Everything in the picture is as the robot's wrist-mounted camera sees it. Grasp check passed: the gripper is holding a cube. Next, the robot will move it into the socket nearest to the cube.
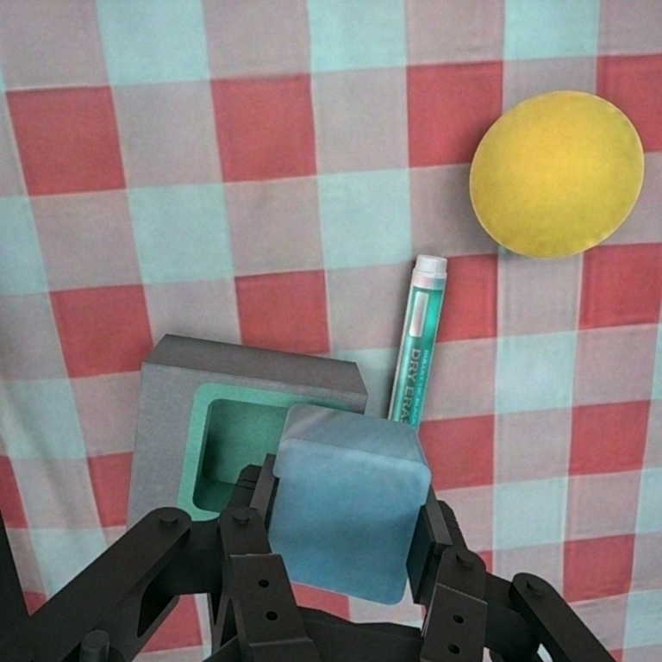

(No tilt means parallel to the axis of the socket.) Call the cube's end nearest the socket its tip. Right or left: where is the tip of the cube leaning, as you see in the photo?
right

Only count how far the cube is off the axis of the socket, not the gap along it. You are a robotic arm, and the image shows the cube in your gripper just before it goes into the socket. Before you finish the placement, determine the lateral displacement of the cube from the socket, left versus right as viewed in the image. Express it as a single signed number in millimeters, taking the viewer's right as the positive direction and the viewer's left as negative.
+31.4 mm

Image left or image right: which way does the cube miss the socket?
Image right

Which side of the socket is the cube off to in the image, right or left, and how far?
Right, 31.4 mm

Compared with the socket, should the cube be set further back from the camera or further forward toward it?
Further forward

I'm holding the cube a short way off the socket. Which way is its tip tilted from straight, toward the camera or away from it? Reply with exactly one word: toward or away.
away

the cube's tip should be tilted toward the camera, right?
yes

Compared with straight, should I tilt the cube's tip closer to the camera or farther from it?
Closer to the camera.
